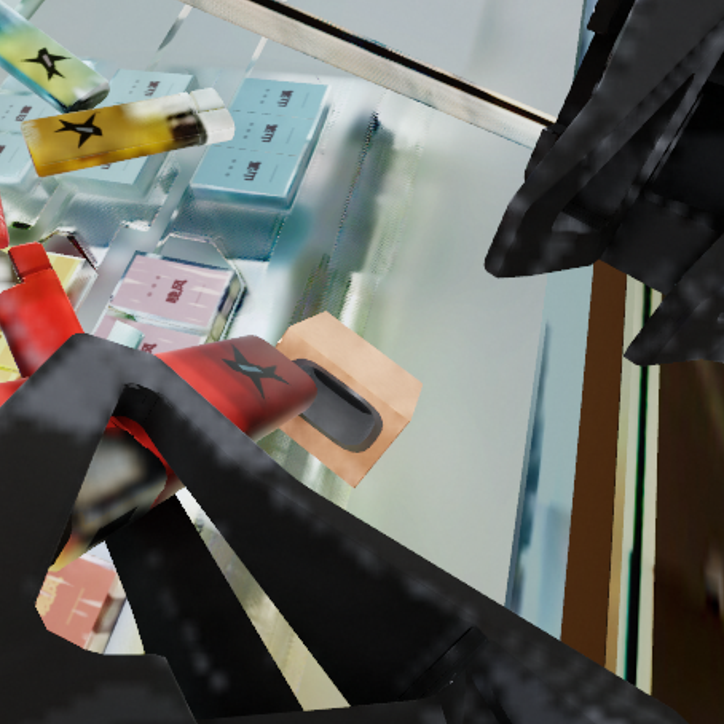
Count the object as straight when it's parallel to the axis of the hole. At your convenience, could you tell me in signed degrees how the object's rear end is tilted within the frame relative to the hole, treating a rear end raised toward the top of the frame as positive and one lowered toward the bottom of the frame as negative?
+3.1°

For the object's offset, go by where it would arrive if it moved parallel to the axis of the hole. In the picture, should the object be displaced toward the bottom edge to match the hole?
Yes

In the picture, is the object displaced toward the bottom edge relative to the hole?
No

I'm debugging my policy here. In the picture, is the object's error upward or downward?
Upward

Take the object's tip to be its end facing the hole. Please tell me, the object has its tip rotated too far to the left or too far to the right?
Too far to the right.

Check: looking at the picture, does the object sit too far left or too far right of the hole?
Too far left

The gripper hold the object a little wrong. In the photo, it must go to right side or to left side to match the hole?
Right side

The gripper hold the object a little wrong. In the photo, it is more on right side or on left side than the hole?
Left side
